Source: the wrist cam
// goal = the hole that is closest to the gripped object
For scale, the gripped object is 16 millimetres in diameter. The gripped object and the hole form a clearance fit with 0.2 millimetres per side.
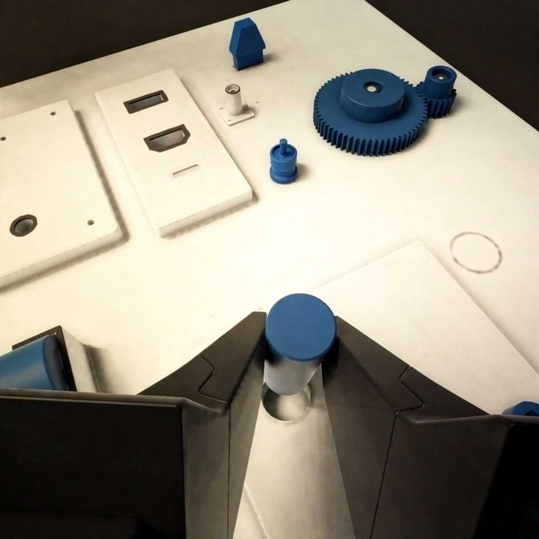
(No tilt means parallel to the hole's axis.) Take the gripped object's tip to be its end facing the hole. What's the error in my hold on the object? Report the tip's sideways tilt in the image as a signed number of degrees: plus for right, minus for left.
-4°
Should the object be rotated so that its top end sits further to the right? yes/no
no
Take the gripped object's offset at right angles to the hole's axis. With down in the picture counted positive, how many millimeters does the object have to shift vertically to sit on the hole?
6.1 mm
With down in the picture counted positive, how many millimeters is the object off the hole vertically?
-6.1 mm
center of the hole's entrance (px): (285, 394)
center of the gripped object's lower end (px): (286, 371)
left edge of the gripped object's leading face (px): (262, 371)
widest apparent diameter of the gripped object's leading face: 49 px
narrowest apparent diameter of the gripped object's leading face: 47 px
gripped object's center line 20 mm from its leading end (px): (291, 356)
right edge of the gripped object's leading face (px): (310, 371)
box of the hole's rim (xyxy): [261, 370, 309, 420]
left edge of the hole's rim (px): (261, 395)
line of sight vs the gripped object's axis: 12 degrees
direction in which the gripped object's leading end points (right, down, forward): [-0.03, 0.44, 0.90]
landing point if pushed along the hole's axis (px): (286, 377)
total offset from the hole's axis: 6.1 mm
